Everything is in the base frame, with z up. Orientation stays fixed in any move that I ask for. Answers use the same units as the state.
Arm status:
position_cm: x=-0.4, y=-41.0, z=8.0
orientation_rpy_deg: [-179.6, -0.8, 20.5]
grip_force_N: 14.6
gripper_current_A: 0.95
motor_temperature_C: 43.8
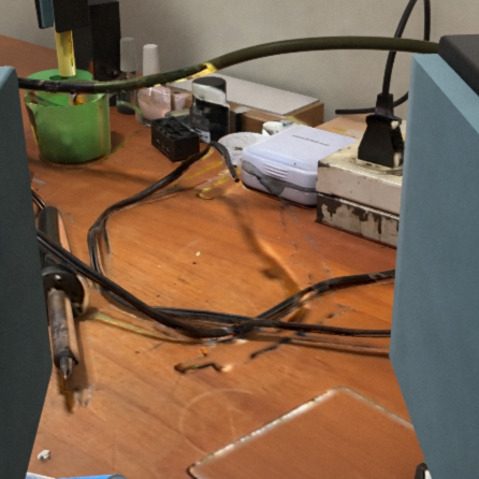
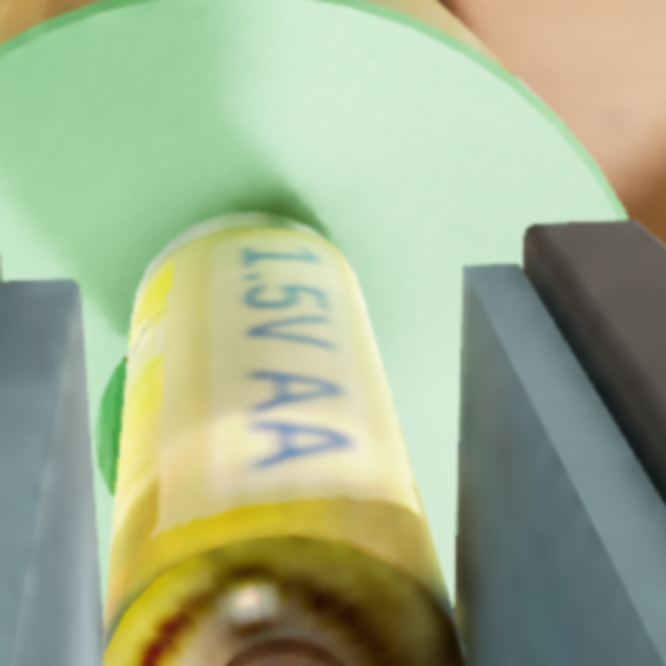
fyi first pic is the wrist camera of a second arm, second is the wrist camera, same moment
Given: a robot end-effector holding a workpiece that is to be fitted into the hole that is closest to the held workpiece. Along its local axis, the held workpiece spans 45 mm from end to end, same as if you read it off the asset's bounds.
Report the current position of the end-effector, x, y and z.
x=-0.4, y=-41.0, z=8.0

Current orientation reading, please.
[-179.6, -0.8, 20.5]
